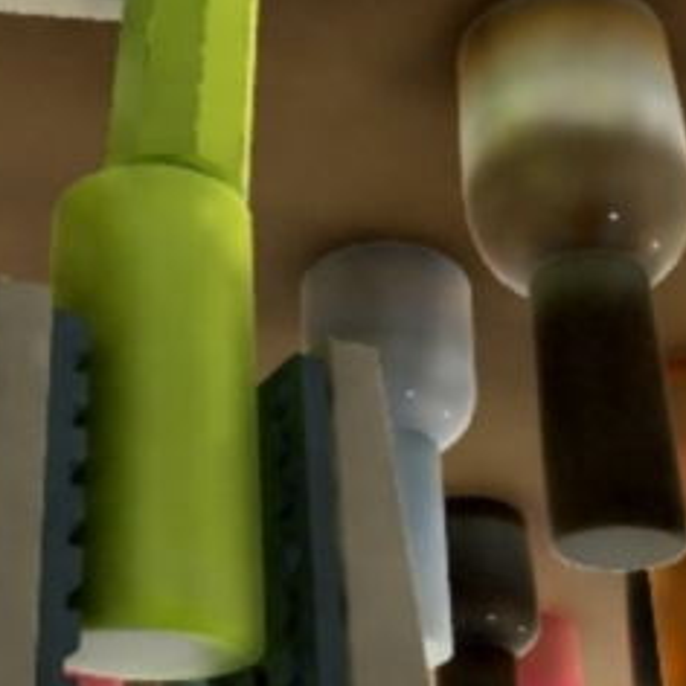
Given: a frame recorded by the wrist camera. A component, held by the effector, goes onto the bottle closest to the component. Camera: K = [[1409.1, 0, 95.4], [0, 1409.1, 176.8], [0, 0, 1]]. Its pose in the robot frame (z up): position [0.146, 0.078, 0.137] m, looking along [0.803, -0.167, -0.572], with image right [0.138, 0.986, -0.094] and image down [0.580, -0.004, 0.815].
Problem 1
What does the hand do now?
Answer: Tilt the component's tail end 3 degrees left and 3 degrees closer to the camera, pivoting on its leading end. Move the component 2 mm right and 2 mm farther from the camera. Then push it straight on.
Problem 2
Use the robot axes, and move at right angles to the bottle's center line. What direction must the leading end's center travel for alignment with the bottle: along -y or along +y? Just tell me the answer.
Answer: +y
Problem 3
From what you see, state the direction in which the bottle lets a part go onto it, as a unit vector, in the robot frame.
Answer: [0.00, 0.00, -1.00]
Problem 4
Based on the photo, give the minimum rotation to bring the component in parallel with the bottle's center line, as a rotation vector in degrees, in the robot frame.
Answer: [3, -4, 0]
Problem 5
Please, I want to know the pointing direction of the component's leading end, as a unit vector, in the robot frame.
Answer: [-0.07, -0.05, -1.00]
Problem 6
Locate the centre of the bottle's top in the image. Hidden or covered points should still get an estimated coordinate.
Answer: [175, 195]
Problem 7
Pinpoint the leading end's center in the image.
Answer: [151, 212]
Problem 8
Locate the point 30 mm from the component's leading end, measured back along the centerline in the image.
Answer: [145, 563]
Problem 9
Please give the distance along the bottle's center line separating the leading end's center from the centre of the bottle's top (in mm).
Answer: 3 mm
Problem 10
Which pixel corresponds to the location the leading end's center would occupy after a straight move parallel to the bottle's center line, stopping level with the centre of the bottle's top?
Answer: [154, 183]
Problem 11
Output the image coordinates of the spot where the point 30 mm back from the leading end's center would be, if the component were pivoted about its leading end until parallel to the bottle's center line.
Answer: [122, 554]
